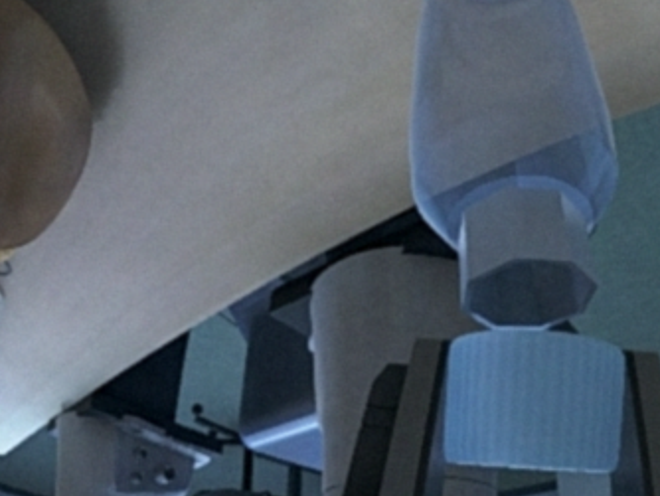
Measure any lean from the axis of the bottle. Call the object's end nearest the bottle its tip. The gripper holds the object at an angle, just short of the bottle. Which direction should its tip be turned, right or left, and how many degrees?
Left, 9.8 degrees
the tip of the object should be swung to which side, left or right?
left
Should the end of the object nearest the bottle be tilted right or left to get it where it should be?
left
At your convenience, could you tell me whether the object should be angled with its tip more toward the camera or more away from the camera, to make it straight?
Away
